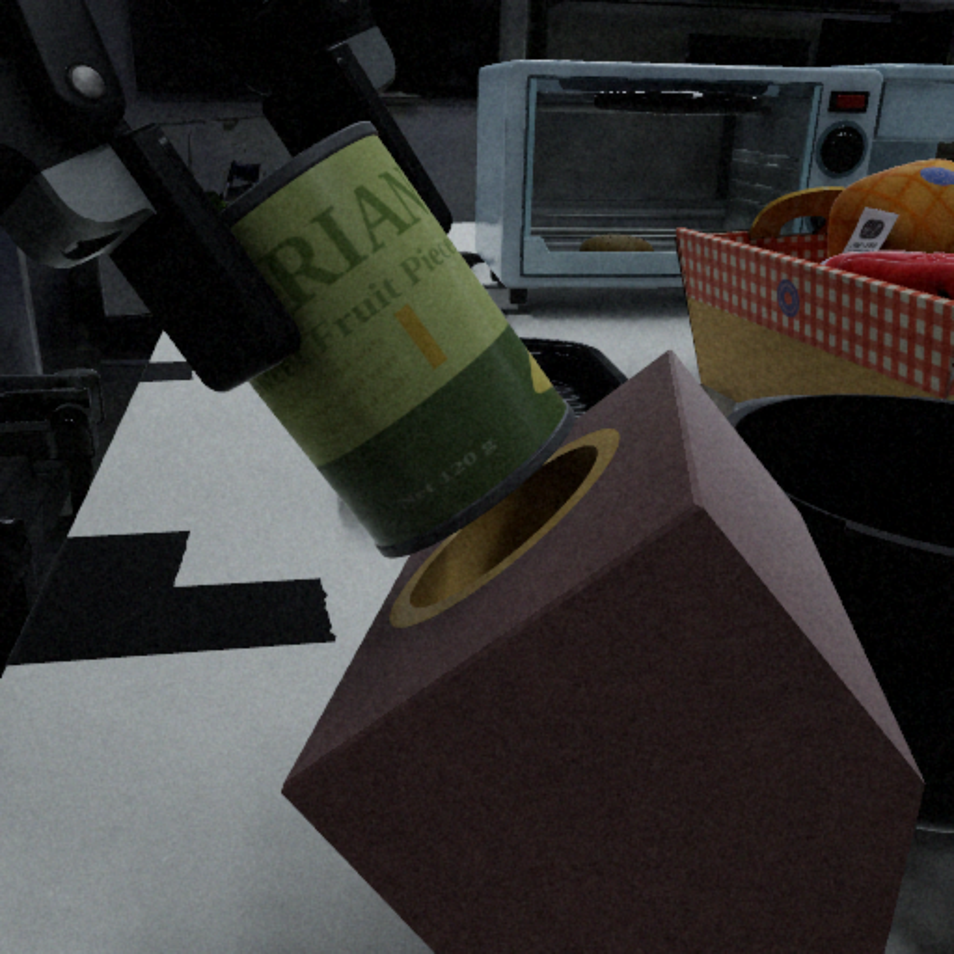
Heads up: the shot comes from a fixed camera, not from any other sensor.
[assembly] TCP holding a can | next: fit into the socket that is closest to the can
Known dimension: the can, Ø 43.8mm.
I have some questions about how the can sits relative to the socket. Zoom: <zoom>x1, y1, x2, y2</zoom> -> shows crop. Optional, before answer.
<zoom>200, 130, 770, 700</zoom>
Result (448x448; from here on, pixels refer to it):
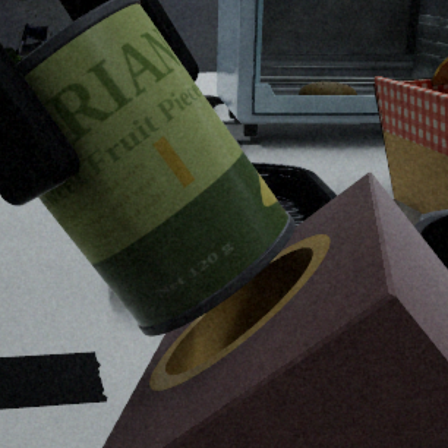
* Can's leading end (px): (218, 276)
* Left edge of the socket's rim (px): (165, 370)
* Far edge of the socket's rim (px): (226, 295)
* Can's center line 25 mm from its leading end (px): (153, 189)
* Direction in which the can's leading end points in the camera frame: [0.58, 0.78, 0.22]
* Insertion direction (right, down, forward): [0.64, 0.75, 0.16]
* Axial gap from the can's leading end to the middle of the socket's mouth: 9.3 mm
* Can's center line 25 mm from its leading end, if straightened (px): (148, 193)
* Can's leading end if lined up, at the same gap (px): (212, 279)
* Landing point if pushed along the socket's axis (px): (243, 305)
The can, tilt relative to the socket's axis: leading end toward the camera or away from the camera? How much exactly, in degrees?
4° away
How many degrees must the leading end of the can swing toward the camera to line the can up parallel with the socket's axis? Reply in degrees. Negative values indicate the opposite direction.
4
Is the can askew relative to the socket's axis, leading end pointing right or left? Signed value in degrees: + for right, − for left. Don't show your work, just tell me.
-3
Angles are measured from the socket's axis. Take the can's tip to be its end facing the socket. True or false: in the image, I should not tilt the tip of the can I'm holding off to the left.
True
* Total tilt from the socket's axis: 5°
